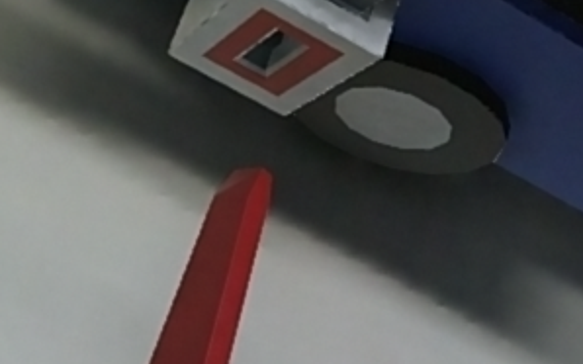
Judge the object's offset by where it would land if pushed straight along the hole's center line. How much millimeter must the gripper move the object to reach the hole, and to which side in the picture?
3.3 mm to the left
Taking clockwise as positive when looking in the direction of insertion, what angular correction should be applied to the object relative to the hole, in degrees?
-18°
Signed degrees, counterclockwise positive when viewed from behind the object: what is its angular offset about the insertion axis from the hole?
-18
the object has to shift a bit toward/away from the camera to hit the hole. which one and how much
away, 2.7 mm
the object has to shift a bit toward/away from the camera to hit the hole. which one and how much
away, 2.7 mm
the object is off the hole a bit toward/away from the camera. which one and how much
toward, 2.7 mm
